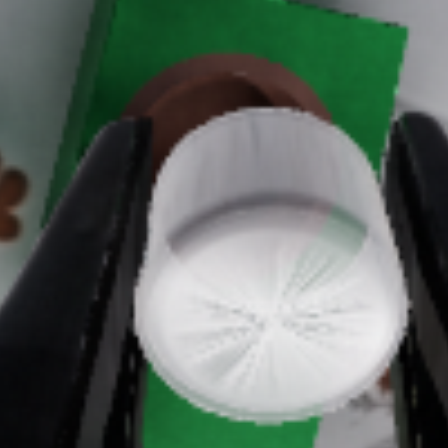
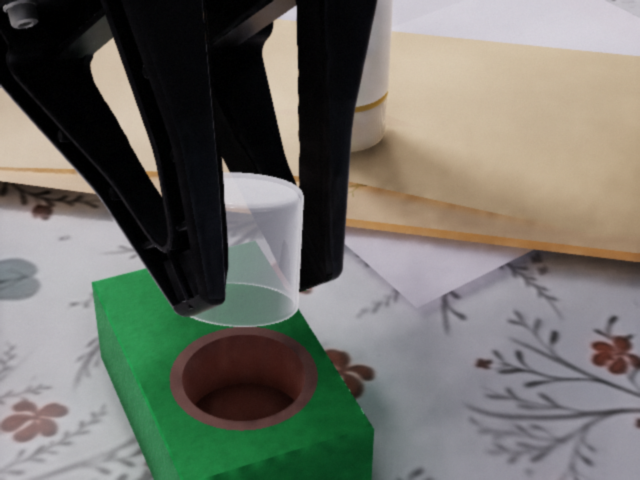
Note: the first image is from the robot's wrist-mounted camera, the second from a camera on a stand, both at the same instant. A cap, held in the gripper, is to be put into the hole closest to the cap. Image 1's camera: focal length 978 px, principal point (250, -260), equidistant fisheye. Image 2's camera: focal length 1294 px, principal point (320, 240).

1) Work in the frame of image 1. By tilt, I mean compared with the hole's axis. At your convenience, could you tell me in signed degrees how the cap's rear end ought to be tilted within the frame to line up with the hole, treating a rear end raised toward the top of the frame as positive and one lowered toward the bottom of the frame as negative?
+14°
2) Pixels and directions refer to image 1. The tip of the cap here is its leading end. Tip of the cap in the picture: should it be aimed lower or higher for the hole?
lower
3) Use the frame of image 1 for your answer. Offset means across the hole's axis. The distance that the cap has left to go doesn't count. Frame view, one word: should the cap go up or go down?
up
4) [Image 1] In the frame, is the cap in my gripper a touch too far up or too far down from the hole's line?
down
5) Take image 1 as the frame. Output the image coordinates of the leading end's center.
(266, 211)
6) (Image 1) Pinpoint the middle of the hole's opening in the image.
(227, 170)
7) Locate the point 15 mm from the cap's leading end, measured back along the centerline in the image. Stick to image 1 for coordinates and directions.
(269, 271)
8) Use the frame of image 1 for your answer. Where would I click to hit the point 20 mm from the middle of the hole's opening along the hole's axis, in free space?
(269, 193)
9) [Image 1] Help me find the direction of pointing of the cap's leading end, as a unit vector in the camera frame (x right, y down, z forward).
[0.00, 0.05, 1.00]
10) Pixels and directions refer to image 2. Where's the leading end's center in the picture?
(236, 303)
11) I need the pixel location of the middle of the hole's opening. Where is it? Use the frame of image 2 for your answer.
(243, 376)
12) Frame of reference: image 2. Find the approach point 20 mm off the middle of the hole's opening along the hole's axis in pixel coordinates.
(241, 307)
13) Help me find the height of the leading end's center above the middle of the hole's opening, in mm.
19.3
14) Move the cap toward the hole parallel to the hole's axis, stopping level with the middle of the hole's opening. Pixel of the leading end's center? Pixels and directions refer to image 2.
(238, 370)
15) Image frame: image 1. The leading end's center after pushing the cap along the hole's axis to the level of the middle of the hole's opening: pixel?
(225, 186)
